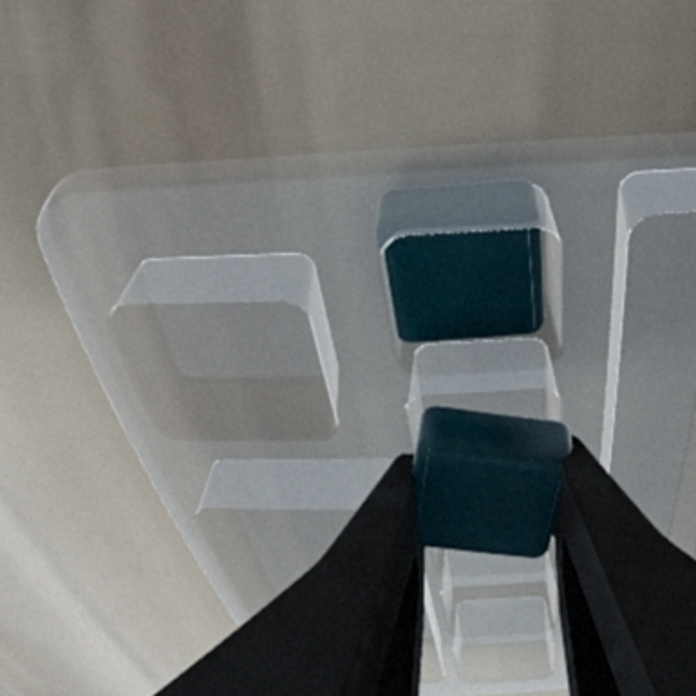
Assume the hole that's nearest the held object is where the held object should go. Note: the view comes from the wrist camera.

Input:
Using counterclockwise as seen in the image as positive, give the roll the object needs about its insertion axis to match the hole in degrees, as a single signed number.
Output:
11
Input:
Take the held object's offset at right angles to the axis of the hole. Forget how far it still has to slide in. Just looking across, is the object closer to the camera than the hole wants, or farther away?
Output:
closer
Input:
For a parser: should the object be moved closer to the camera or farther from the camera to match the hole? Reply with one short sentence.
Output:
It should be moved farther from the camera.
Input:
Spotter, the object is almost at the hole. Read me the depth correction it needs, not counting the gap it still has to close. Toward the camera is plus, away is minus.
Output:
-2.7 mm
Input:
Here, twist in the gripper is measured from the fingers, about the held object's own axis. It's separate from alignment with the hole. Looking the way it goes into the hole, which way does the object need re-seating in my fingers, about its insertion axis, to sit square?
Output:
Counterclockwise
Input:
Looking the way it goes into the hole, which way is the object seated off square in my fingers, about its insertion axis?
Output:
Clockwise
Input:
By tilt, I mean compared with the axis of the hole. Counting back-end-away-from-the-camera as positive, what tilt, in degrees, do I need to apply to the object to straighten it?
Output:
10 degrees
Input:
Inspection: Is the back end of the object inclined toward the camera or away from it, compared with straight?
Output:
The back end is inclined 10° toward the camera.
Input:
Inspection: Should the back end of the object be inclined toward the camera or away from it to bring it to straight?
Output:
The back end should be inclined 10° away from the camera.
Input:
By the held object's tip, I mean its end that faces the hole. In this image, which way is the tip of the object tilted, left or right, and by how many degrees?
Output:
Right, 3 degrees
